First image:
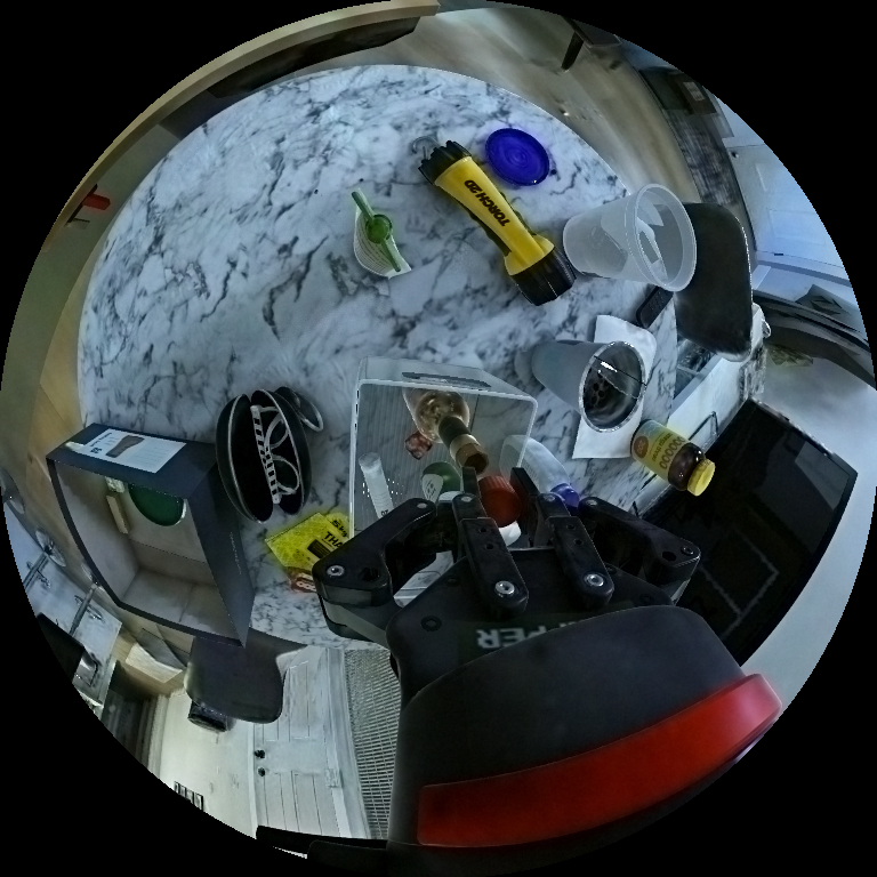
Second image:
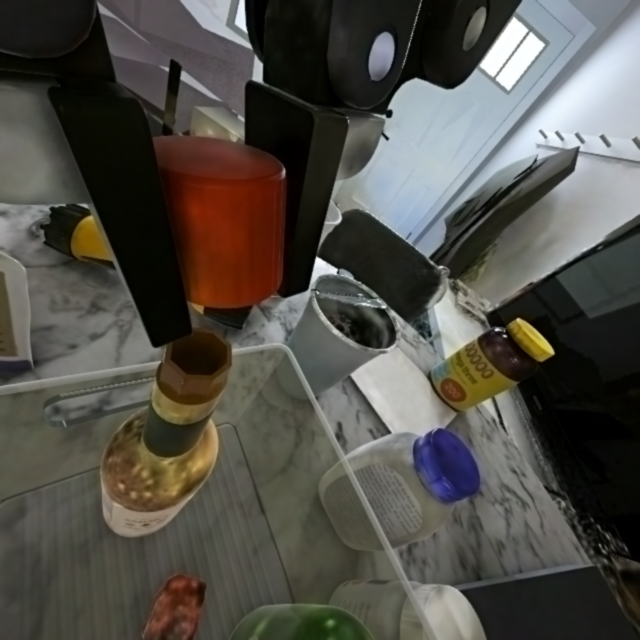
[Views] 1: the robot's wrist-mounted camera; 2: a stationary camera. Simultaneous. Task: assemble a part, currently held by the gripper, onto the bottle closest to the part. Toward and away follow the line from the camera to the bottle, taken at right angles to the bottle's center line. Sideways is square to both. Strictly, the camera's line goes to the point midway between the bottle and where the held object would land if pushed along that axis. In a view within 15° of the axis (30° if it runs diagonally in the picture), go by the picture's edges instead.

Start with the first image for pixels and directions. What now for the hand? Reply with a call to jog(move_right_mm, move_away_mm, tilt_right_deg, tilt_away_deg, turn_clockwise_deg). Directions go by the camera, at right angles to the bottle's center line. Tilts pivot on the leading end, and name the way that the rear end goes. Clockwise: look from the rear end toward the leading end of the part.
jog(1.6, 0.1, 5, 16, 0)
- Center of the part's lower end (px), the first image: (492,494)
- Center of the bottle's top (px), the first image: (475,464)
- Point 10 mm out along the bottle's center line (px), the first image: (481,472)
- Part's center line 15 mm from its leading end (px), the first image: (497,506)
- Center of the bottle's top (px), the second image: (200,352)
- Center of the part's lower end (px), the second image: (225,272)
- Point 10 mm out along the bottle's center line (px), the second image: (208,331)
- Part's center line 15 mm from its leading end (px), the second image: (222,199)
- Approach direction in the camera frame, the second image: [-0.48, 0.63, 0.61]
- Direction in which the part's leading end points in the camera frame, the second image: [-0.20, 0.70, 0.68]
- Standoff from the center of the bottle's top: 32.1 mm
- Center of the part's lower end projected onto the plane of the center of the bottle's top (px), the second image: (196,356)
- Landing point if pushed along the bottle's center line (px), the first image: (473,465)

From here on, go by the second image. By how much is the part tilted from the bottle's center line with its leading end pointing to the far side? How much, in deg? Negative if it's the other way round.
-1

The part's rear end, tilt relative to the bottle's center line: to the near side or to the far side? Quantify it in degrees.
1° to the far side

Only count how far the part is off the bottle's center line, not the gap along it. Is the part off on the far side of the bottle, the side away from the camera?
No

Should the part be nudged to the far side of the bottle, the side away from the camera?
Yes
